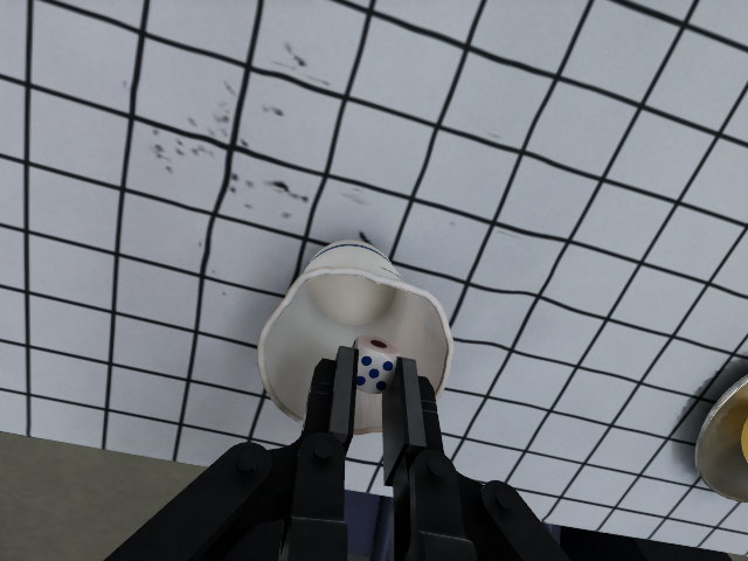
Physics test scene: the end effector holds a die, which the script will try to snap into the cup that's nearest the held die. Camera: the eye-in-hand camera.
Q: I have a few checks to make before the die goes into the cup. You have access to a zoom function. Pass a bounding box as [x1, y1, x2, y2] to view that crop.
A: [150, 161, 550, 561]
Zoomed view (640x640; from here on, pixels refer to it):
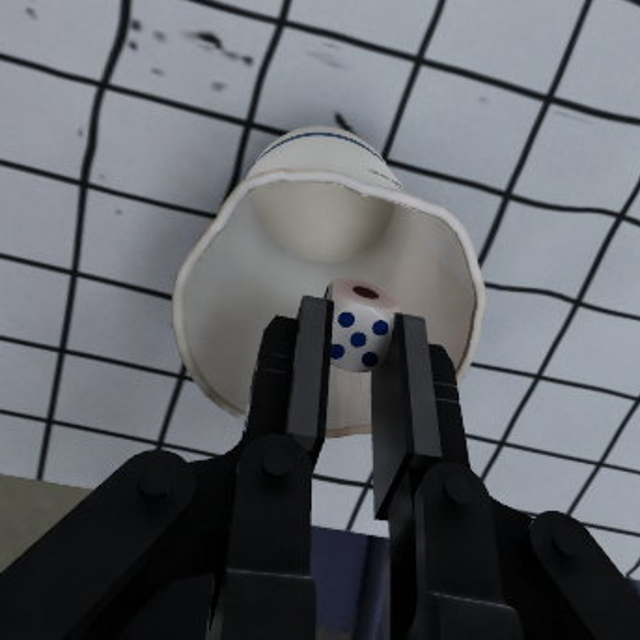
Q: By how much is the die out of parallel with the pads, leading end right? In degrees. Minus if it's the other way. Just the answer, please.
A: 0
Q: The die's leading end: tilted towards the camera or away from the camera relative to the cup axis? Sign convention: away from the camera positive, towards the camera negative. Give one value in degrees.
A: 10
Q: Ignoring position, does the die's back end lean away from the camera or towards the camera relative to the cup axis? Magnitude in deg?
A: 10° towards
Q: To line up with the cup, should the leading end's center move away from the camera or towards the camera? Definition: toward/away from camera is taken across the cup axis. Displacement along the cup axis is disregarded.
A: away
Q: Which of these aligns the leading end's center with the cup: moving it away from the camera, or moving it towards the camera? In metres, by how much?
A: 0.0036 m away
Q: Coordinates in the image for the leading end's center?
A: (352, 309)
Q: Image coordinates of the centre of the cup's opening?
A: (336, 317)
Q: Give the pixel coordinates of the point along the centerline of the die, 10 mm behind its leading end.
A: (356, 327)
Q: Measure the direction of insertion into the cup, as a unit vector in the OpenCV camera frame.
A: [-0.04, -0.41, 0.91]
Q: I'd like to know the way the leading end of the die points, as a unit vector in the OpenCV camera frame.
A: [-0.08, -0.24, 0.97]
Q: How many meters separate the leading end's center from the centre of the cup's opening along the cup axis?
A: 0.0025 m
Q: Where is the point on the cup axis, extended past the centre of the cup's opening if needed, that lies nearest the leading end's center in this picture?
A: (336, 323)
